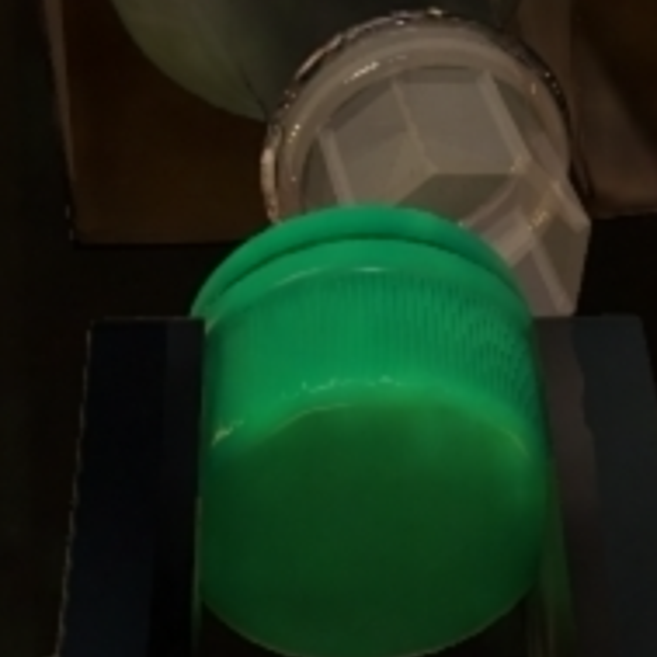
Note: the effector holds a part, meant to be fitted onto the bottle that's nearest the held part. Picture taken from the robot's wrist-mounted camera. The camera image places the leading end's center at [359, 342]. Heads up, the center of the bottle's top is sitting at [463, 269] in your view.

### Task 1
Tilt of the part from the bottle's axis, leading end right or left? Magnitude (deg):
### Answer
Right, 9°

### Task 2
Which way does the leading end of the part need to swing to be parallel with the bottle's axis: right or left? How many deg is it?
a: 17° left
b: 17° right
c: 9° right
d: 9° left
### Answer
d

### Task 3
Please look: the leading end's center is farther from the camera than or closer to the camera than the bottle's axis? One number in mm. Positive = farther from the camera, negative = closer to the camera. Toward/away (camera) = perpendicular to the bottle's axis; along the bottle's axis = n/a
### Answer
-3.8

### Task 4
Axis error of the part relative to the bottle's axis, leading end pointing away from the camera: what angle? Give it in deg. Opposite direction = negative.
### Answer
-3

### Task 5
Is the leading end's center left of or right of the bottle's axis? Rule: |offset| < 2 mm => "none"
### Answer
Left

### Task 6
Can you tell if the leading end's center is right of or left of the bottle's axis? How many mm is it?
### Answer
Left, 9.0 mm

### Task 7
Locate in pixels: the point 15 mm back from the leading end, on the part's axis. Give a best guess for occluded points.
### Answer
[370, 499]

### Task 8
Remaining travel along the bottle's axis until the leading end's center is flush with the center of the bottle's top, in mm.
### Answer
9.1 mm

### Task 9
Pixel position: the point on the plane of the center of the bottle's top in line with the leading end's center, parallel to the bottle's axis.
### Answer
[338, 272]
